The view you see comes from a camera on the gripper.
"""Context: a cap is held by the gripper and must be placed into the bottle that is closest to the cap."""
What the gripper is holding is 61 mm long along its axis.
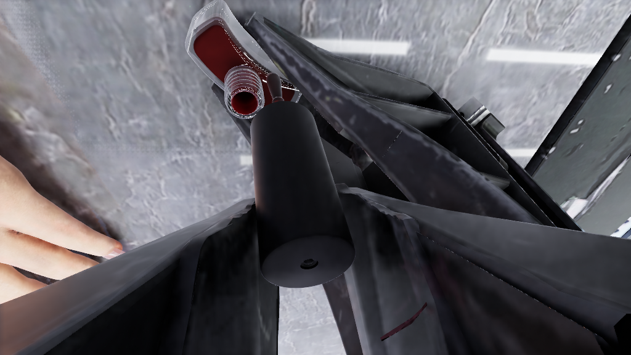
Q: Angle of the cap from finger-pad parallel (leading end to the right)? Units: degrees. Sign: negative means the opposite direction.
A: -4
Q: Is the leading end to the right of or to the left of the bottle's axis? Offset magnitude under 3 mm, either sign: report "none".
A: Right
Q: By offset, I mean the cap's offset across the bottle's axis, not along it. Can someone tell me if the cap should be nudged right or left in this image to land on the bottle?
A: It should be nudged left.
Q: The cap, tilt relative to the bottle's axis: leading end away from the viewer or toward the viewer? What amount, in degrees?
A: Toward, 3°
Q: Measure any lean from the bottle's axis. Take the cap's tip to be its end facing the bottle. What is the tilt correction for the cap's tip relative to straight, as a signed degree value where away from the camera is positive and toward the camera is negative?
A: +3°
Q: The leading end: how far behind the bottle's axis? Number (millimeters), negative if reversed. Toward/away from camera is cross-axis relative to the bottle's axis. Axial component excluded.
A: -8.1
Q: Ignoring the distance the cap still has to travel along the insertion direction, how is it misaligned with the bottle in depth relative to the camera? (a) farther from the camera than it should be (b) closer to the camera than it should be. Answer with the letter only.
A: b
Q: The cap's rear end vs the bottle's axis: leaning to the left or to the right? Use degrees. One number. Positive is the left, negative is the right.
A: -1
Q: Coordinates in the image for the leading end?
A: [272, 77]
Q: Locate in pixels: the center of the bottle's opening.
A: [244, 103]
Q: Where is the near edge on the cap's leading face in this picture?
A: [272, 71]
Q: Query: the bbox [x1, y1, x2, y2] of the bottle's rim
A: [232, 92, 257, 114]
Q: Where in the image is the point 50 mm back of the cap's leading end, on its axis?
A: [298, 211]
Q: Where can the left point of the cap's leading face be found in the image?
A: [265, 77]
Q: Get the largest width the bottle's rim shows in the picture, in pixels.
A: 25 px
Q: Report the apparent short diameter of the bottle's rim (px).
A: 22 px
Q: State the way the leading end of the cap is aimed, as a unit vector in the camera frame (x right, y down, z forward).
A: [-0.18, -0.69, 0.70]
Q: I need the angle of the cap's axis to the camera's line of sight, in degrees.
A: 28°
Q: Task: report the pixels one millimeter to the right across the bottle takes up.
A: 3.4
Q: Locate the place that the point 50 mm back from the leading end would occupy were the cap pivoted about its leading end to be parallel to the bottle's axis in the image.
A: [292, 203]
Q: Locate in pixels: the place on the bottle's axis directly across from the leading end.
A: [244, 104]
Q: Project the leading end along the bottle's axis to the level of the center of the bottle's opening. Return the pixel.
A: [272, 76]
